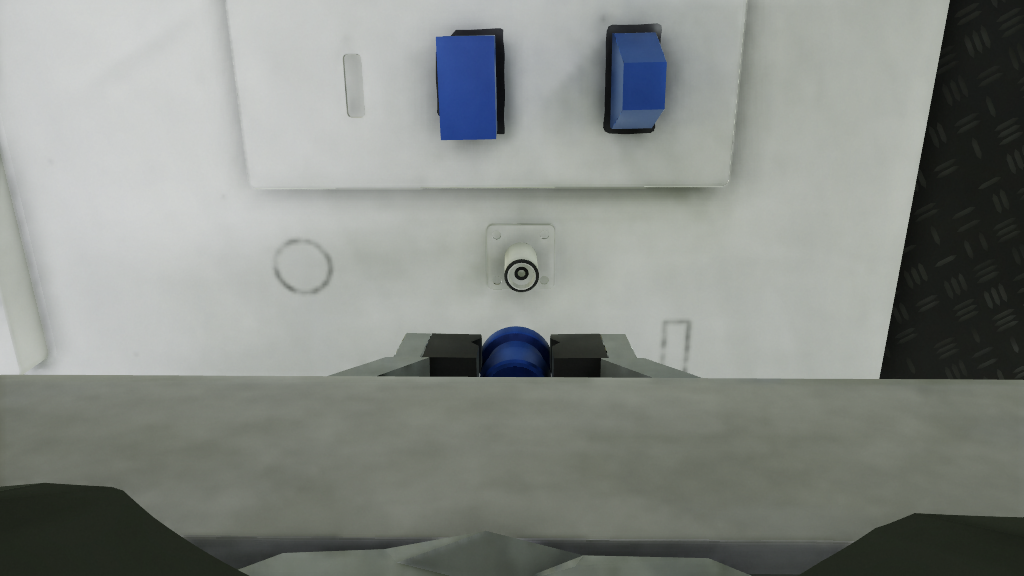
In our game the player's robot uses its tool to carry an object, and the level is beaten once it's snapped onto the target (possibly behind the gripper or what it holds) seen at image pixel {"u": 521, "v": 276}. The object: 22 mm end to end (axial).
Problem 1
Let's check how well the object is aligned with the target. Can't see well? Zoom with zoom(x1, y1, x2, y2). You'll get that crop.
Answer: zoom(400, 190, 590, 380)
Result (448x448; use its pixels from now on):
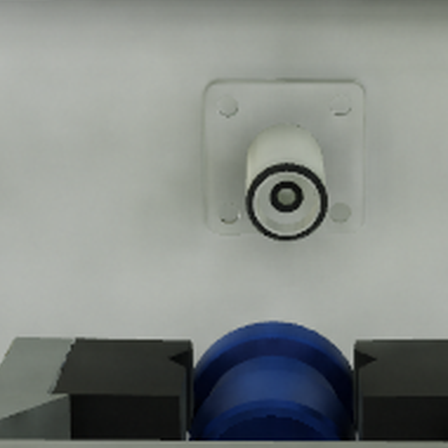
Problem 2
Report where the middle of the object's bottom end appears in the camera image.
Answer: (273, 398)
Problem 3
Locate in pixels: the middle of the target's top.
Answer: (286, 203)
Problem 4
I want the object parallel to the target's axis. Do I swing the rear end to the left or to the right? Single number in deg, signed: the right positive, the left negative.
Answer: +1
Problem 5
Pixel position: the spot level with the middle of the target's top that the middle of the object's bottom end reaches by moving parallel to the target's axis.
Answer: (269, 263)
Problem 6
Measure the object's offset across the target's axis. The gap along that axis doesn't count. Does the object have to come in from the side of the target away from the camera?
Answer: Yes
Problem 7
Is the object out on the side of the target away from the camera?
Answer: Yes
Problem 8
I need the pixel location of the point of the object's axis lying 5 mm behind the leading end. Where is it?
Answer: (272, 424)
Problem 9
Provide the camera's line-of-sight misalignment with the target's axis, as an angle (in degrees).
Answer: 19 deg
